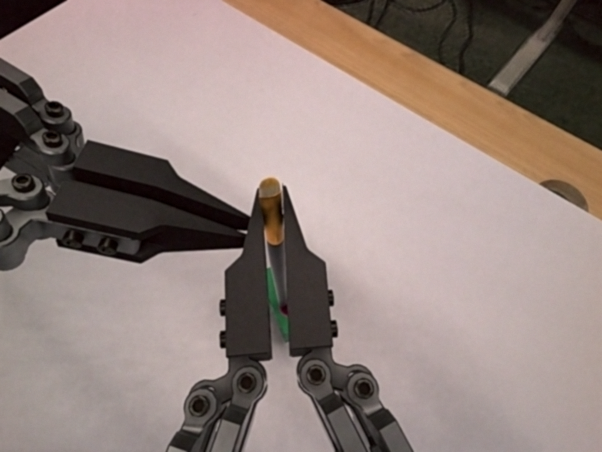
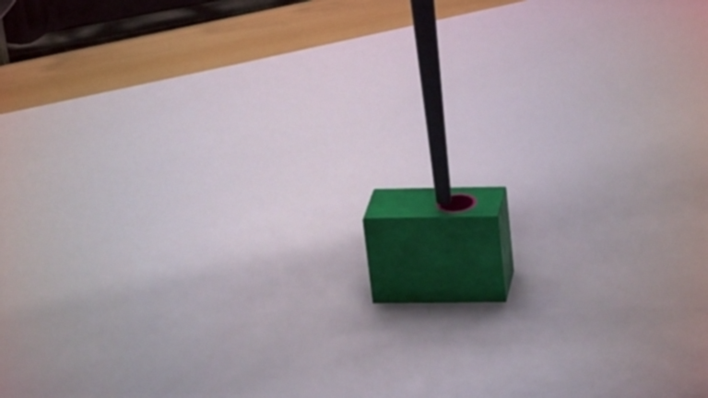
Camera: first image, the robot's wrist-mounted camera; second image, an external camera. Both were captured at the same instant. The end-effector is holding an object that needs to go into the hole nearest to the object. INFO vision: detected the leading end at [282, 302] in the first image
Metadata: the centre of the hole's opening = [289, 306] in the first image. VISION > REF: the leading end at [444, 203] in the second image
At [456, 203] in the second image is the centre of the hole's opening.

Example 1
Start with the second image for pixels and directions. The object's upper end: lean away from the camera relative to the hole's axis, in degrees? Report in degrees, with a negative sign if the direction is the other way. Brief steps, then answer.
If it were straight, the object would be seen about 63° from end-on
It's seen about 62° from end-on
Its upper end leans 63 - 62 = 1° closer to the camera, so its leading end points farther from the camera
So: -1
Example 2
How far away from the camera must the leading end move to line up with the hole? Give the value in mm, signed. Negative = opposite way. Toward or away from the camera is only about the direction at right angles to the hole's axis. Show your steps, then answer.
The second image: leading end at [444, 203], hole at [456, 203]
The first image: leading end at [282, 302], hole at [289, 306]
Let g be the gap along the axis, d the offset away from the second image's camera, and s the offset to the right in the second image
s ≈ -4.2 mm
In the second image it looks 0.4 mm out along the axis: 0.89 g + 0.45 d = 0.4
In the first image it looks -4.4 mm across the axis (right is positive): 0.82 d + 0.57 s = -4.4
Solving: g = 1.7 mm, d = -2.4 mm
So: 2.4
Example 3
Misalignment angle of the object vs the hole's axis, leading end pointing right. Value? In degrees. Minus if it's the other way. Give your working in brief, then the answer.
Leading end at [444, 203]
50 mm back along its center line: [429, 70]
If it were straight, that would be at [429, 69]
The difference has a component of 0.2 px left
At about 3.02 px/mm, that's 0.2 / 3.02 = 0.1 mm
Its upper end leans asin(0.1 / 50) = 0° that way
So: 0
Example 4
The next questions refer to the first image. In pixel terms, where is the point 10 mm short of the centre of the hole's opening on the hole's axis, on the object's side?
[289, 302]
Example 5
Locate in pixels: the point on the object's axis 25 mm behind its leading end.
[281, 292]
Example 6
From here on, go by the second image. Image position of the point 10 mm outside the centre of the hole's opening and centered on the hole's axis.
[453, 176]
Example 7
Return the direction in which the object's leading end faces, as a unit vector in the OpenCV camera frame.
[0.11, 0.88, 0.46]
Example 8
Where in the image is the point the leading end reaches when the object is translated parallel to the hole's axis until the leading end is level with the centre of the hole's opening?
[444, 207]
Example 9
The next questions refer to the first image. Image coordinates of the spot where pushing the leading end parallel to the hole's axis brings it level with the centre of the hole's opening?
[282, 303]
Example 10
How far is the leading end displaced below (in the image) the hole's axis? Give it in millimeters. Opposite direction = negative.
-2.0
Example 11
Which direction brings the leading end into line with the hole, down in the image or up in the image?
Down
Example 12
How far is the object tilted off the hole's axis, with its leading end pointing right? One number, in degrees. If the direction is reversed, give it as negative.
1
